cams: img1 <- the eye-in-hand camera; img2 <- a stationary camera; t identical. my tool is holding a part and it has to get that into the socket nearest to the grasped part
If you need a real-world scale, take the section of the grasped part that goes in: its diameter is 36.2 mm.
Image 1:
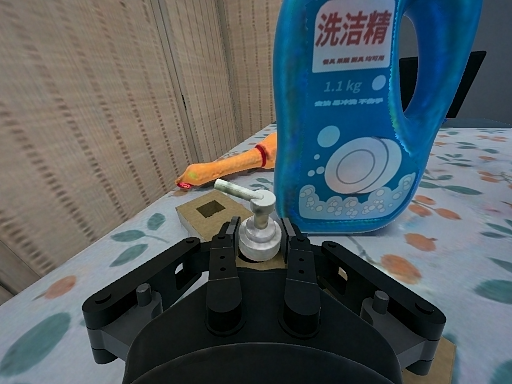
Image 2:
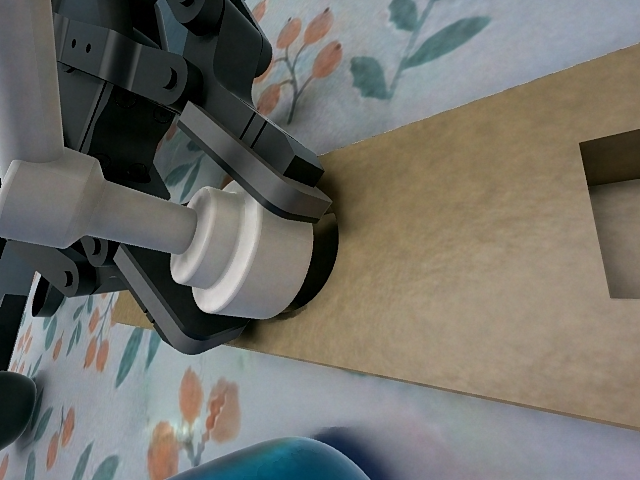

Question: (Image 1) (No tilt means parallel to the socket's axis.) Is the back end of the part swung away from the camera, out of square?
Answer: No
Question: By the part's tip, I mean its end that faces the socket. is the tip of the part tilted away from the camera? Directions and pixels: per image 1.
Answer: yes
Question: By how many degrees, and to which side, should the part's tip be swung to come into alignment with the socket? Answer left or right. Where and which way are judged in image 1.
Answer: 5 degrees, right
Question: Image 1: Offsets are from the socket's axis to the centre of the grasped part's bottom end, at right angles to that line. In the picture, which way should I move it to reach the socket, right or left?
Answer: left
